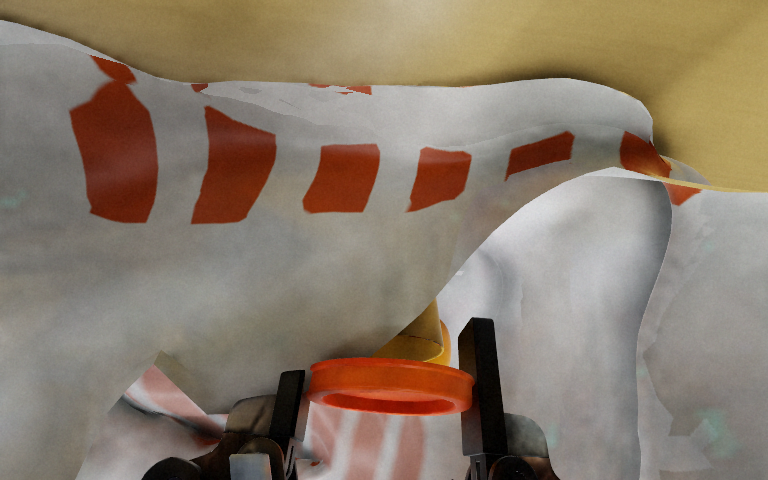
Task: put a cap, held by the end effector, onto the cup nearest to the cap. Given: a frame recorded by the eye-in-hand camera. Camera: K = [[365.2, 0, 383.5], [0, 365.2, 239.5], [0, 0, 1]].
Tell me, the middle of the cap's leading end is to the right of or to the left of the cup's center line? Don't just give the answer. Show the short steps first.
Leading end at (389, 377), cup at (382, 353)
Gap along the axis ≈ 12.3 mm
Pushed straight on, it lands at (388, 339)
Its miss has a component of 6.0 px right
Scale that way ≈ 2.82 px/mm
Offset = 6.0 / 2.82 = 2.1 mm
So: Right

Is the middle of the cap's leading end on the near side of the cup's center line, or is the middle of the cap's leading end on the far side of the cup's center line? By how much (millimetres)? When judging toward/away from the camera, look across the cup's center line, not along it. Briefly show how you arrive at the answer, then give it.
Leading end at (389, 377), cup at (382, 353)
Gap along the axis ≈ 12.3 mm
Pushed straight on, it lands at (388, 339)
Its miss has a component of 14.1 px to the near side
Scale that way ≈ 0.8 px/mm
Offset = 14.1 / 0.8 = 17.6 mm
So: 17.6 mm to the near side

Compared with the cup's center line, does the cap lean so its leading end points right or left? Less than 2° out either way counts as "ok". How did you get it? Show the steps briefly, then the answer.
Leading end at (389, 377)
10 mm back along its center line: (388, 412)
If it were straight, that would be at (390, 412)
The difference has a component of 2.1 px left
At about 3.32 px/mm, that's 2.1 / 3.32 = 0.6 mm
Its tail end leans asin(0.6 / 10) = 3° that way, so its leading end points right
So: Right

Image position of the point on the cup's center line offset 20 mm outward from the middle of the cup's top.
(384, 411)
